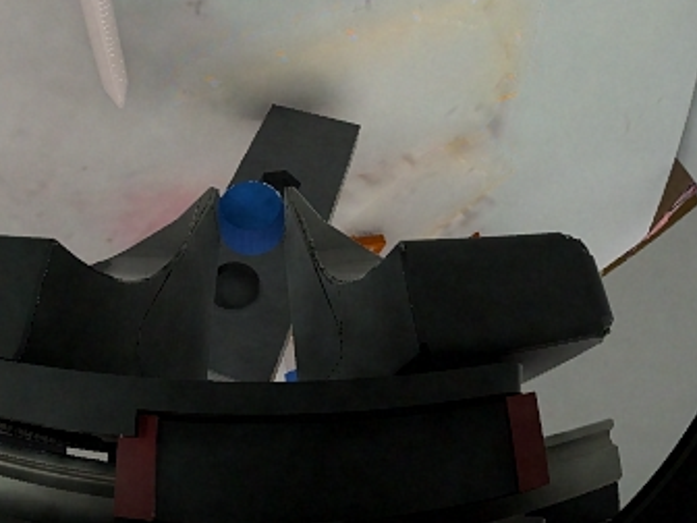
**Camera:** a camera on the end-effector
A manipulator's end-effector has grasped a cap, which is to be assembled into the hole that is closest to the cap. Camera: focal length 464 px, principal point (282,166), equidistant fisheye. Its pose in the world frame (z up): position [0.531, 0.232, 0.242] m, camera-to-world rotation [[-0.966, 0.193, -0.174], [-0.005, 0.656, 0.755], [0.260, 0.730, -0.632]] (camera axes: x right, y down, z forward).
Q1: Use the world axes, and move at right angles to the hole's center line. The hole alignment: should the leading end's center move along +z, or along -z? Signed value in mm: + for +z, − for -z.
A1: -8.8
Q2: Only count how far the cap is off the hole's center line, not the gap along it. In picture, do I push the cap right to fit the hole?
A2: No
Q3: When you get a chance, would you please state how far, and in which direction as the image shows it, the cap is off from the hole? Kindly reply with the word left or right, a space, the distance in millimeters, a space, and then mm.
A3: right 10.0 mm
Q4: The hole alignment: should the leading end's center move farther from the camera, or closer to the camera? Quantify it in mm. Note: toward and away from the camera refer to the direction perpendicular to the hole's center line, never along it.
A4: farther, 7.9 mm
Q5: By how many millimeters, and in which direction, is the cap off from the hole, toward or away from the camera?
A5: 7.9 mm toward the camera
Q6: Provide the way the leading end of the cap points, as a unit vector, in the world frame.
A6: [0.00, 1.00, 0.00]
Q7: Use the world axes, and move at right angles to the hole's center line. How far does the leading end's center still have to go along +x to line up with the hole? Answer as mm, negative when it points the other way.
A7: 9.2
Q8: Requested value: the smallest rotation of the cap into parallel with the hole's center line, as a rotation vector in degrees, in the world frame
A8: [0, 0, 0]
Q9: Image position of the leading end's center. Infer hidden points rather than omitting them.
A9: (252,227)
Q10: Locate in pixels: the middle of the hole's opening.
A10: (233,285)
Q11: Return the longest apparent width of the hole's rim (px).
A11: 54 px
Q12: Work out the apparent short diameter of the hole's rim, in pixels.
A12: 47 px
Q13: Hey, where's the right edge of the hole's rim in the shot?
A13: (260,281)
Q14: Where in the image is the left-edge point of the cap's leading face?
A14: (220,231)
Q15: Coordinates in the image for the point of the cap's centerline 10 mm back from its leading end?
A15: (250,209)
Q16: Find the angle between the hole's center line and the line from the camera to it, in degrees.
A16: 27°
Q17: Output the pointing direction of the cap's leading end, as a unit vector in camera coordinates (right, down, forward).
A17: [-0.01, 0.66, 0.75]
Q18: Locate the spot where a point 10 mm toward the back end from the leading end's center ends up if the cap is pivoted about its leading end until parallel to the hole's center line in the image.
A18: (250,209)
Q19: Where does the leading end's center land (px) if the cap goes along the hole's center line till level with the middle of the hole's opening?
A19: (258,298)
